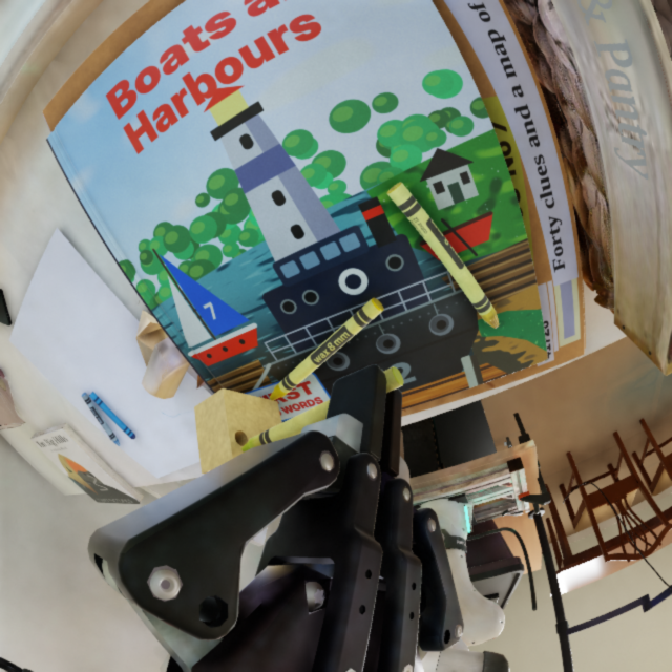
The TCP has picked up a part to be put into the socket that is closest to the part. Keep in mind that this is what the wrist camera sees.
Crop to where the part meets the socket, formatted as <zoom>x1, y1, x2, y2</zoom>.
<zoom>190, 390, 300, 500</zoom>
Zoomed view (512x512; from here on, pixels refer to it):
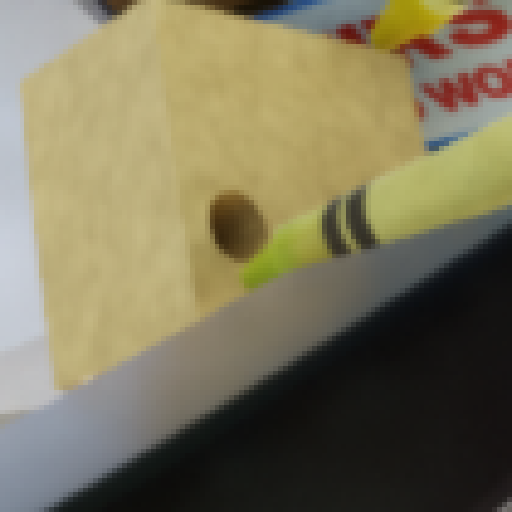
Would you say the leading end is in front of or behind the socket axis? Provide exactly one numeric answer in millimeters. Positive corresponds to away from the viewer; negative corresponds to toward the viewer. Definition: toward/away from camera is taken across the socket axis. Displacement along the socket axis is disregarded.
-5.4
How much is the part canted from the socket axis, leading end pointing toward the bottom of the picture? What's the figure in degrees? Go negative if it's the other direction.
-1
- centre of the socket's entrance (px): (238, 227)
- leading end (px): (247, 280)
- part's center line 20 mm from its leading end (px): (366, 227)
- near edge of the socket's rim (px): (213, 238)
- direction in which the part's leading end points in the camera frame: [-0.78, 0.48, 0.41]
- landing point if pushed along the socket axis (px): (231, 287)
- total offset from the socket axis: 7.9 mm
